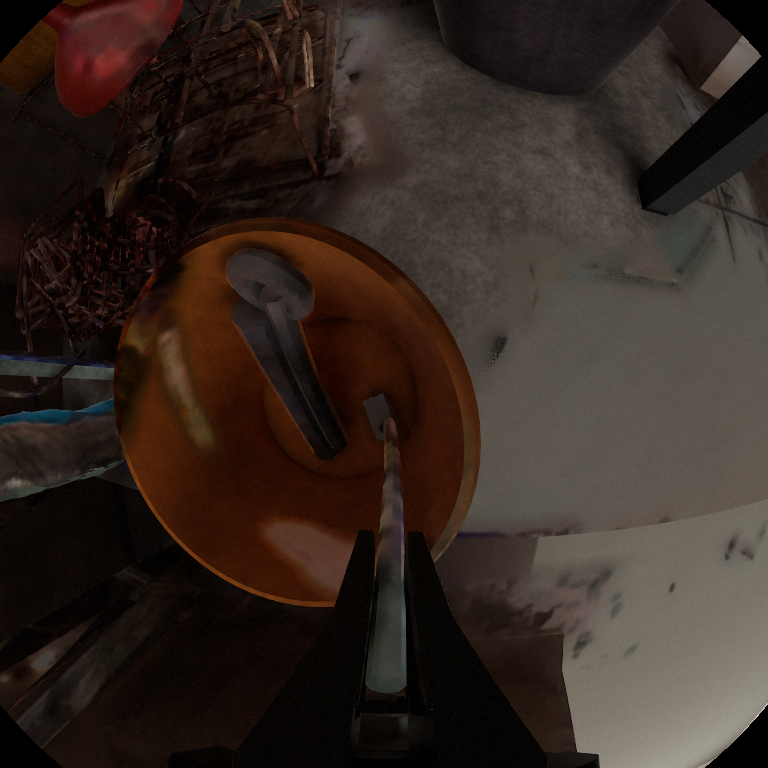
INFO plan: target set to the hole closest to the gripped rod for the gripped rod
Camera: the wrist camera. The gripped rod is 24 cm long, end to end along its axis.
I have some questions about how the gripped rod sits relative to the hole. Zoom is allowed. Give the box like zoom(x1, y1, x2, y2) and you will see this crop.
zoom(330, 370, 430, 470)
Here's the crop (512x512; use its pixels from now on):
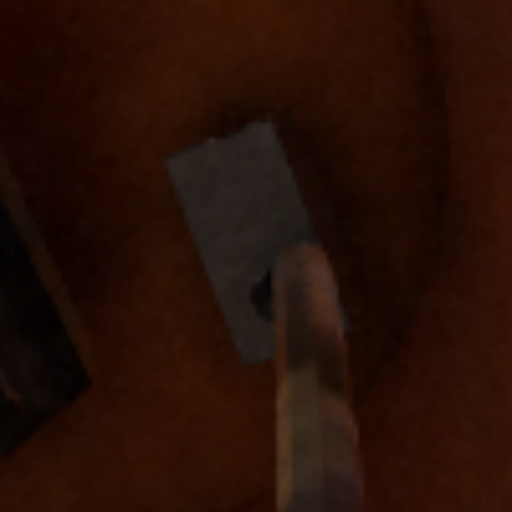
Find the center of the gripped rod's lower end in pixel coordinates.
(303, 270)
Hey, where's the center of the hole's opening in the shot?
(282, 296)
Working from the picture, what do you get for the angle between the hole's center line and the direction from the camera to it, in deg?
13°
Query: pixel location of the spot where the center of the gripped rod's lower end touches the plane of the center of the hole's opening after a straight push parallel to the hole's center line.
(306, 267)
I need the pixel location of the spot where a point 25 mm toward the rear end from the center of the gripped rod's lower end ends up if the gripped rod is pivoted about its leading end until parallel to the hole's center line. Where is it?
(283, 296)
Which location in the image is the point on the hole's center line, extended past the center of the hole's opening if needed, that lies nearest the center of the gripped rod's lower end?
(279, 299)
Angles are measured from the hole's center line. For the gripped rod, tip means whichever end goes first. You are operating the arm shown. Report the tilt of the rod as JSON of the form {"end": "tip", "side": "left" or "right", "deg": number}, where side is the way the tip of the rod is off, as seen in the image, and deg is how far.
{"end": "tip", "side": "left", "deg": 7}
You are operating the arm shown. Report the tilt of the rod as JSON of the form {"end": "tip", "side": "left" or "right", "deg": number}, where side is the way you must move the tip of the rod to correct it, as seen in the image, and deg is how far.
{"end": "tip", "side": "right", "deg": 7}
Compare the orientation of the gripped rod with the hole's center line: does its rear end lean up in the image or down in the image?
down
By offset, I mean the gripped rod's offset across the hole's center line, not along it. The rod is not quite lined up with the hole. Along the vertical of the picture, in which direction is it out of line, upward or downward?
Upward
